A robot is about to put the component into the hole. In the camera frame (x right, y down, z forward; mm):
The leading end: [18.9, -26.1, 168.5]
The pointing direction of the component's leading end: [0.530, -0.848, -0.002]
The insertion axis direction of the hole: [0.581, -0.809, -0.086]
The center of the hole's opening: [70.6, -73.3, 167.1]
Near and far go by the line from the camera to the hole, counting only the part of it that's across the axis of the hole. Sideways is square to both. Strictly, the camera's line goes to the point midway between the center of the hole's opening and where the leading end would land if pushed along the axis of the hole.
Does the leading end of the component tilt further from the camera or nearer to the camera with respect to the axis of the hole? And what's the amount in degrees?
Further, 5°
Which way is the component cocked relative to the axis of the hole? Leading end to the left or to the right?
Left
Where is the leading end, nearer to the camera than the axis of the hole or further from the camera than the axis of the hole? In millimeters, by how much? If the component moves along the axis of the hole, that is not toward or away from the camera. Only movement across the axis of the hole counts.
Nearer, 5.1 mm
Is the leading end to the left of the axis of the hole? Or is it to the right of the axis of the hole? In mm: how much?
Left, 14.2 mm
